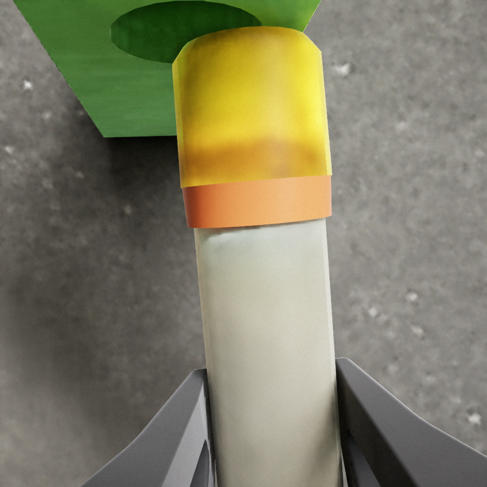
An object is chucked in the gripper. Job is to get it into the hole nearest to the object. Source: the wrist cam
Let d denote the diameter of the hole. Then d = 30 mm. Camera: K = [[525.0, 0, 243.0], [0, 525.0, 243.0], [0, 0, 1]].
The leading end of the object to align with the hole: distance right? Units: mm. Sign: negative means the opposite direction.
-10.9
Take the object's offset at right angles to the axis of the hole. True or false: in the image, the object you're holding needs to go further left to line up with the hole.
True
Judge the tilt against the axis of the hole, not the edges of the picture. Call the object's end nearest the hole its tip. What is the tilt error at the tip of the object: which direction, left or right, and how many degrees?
Left, 2°
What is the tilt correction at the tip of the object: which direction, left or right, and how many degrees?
Right, 2°
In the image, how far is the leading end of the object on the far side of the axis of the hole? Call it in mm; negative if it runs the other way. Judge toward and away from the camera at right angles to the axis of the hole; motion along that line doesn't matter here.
-4.4
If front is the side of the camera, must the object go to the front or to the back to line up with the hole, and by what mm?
To the back, 4.4 mm.
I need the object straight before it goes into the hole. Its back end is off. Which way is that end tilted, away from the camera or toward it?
Away from the camera.
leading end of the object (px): x=245, y=46
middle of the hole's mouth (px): x=187, y=36
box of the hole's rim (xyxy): [108, 0, 264, 63]
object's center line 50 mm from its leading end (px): x=266, y=306
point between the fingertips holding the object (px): x=271, y=386
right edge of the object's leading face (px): x=313, y=41
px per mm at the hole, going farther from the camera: 2.1
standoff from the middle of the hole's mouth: 4.1 mm
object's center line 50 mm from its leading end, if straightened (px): x=259, y=311
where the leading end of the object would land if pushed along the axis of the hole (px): x=244, y=24
